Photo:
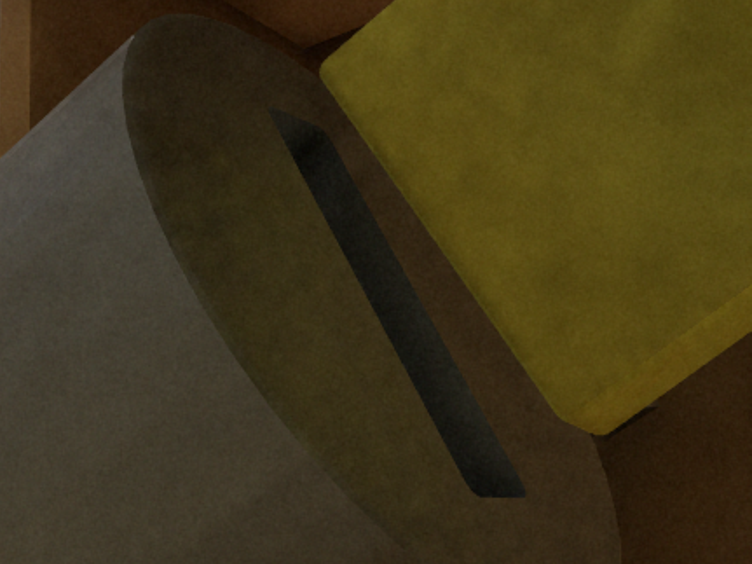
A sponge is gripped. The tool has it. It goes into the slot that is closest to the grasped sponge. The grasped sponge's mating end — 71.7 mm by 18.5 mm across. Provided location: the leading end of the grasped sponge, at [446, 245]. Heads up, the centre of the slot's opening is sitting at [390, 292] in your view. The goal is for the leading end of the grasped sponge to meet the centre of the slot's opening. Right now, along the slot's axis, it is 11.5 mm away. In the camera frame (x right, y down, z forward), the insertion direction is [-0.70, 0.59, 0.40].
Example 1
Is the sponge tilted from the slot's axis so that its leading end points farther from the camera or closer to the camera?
Closer

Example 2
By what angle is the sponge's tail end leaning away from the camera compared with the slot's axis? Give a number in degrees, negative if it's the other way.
9

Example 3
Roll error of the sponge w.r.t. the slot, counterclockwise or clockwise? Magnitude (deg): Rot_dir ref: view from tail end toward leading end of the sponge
1° clockwise

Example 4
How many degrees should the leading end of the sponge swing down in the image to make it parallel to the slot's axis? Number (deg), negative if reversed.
-1

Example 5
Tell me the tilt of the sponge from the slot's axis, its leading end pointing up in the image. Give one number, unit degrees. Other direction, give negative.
-1

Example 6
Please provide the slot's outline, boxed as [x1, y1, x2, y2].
[261, 102, 531, 499]

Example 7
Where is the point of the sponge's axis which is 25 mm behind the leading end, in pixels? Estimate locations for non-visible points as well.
[578, 141]

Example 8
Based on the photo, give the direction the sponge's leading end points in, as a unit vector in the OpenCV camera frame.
[-0.74, 0.63, 0.25]

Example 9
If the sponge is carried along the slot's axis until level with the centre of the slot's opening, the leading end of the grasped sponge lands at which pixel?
[389, 288]

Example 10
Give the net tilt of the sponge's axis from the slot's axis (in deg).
9
